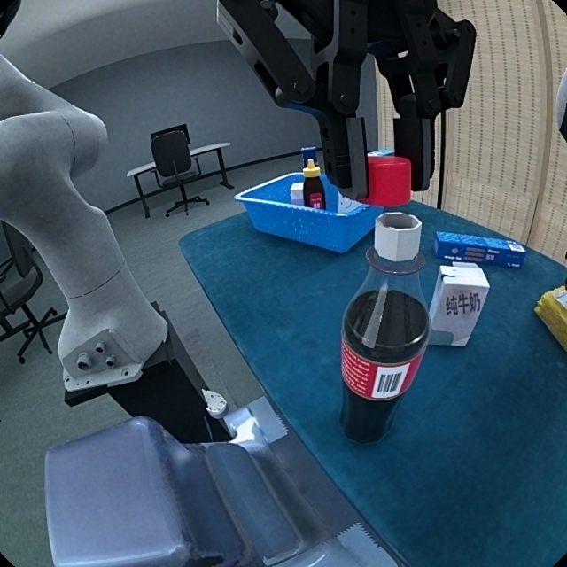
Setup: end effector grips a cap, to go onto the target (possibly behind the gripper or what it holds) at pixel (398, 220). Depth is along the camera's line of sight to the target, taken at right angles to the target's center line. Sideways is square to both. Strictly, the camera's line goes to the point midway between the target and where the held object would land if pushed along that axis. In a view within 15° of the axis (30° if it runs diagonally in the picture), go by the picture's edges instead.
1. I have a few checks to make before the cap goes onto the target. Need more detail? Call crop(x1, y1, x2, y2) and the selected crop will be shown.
crop(310, 120, 440, 250)
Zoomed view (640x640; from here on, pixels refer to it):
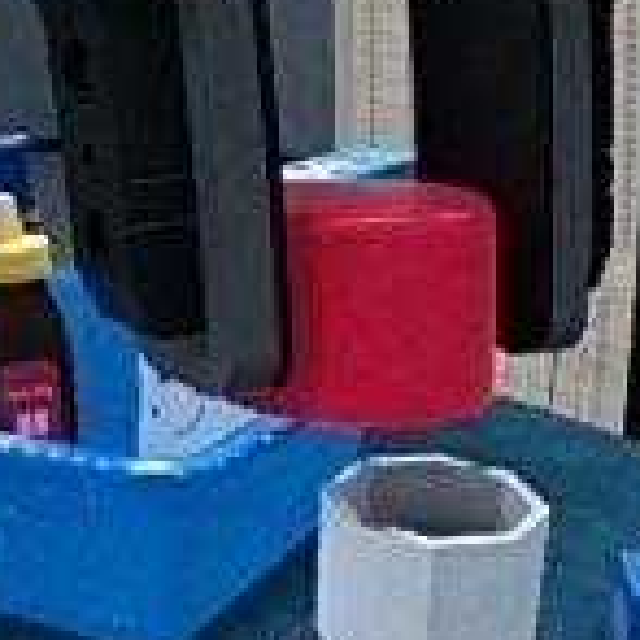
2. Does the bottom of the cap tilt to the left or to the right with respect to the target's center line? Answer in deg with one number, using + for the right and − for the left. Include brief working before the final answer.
Bottom at (353, 382)
20 mm back along its center line: (347, 195)
If it were straight, that would be at (352, 196)
The difference has a component of 5.4 px to the left
At about 9.88 px/mm, that's 5.4 / 9.88 = 0.5 mm
Its upper end leans asin(0.5 / 20) = 1° that way, so its bottom points to the right
So: +1
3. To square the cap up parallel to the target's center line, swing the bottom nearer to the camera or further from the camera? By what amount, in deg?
Further, 2 degrees
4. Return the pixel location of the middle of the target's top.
(435, 496)
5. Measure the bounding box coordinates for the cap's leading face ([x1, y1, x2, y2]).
[212, 347, 494, 426]
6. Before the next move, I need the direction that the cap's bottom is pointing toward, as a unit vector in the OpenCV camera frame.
[0.15, 0.83, 0.54]
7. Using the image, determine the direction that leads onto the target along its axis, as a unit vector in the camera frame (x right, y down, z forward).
[0.14, 0.80, 0.58]
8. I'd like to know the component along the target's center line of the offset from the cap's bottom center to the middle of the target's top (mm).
11.6 mm
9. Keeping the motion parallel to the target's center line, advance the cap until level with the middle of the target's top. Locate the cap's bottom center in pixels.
(351, 483)
